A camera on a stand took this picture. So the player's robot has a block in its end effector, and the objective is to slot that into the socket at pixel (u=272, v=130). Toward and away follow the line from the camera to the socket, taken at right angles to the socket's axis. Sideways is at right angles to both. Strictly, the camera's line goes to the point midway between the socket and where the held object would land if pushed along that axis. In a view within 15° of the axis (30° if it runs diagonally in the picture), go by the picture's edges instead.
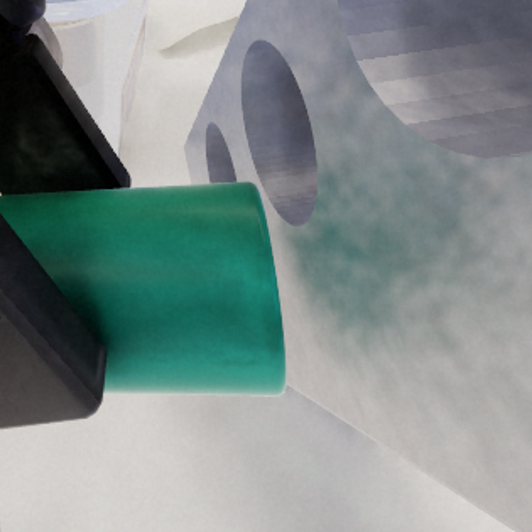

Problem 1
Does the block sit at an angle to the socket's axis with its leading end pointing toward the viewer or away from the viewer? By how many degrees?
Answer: 11° toward

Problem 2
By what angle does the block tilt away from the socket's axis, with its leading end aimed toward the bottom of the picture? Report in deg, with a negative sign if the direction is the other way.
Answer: 6
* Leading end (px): (268, 278)
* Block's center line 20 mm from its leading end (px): (142, 281)
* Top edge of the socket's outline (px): (249, 45)
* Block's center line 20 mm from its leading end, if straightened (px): (143, 300)
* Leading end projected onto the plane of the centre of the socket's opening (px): (308, 271)
